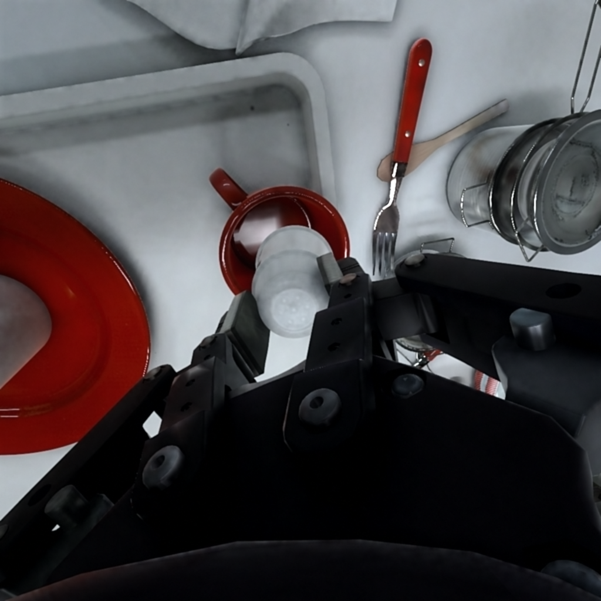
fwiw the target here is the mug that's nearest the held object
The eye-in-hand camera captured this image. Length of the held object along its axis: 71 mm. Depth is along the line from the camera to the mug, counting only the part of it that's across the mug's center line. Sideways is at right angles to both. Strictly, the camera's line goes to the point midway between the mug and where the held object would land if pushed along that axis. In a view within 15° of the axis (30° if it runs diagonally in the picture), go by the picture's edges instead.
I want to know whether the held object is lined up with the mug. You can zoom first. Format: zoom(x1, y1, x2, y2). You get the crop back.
zoom(170, 130, 430, 390)
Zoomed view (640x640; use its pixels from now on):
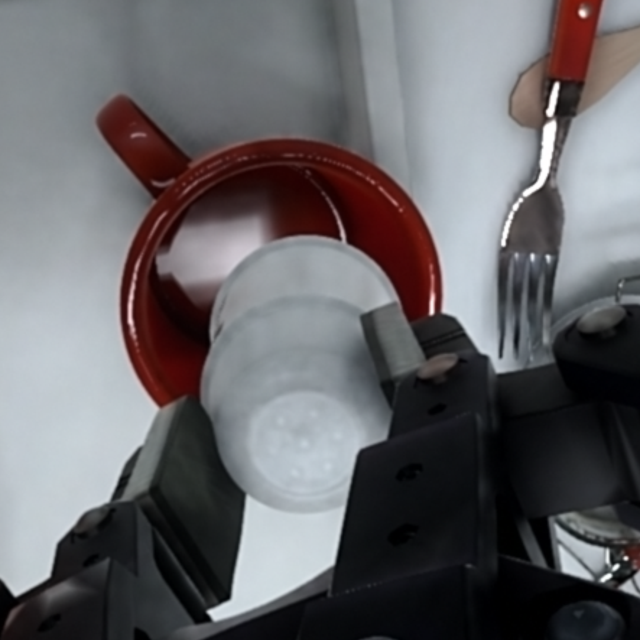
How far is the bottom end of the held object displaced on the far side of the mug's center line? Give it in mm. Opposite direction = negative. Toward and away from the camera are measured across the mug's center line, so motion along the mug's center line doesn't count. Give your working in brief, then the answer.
Leading end at (307, 332), mug at (289, 312)
Gap along the axis ≈ 36.8 mm
Pushed straight in, it lands at (285, 293)
Its miss has a component of 18.0 px to the near side
Scale that way ≈ 3.47 px/mm
Offset = 18.0 / 3.47 = 5.2 mm
So: -5.2
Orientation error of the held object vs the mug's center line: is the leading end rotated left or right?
Right
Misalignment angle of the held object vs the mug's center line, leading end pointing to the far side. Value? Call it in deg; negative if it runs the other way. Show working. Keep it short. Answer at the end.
Leading end at (307, 332)
50 mm back along its center line: (305, 401)
If it were straight, that would be at (352, 412)
The difference has a component of 30.0 px to the near side
At about 4.96 px/mm, that's 30.0 / 4.96 = 6.0 mm
Its tail end leans asin(6.0 / 50) = 7° that way, so its leading end points to the far side
So: 7
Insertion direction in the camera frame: [-0.18, -0.39, 0.90]
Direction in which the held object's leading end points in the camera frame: [-0.01, -0.35, 0.94]
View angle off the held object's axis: 15°
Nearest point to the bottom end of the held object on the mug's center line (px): (311, 353)
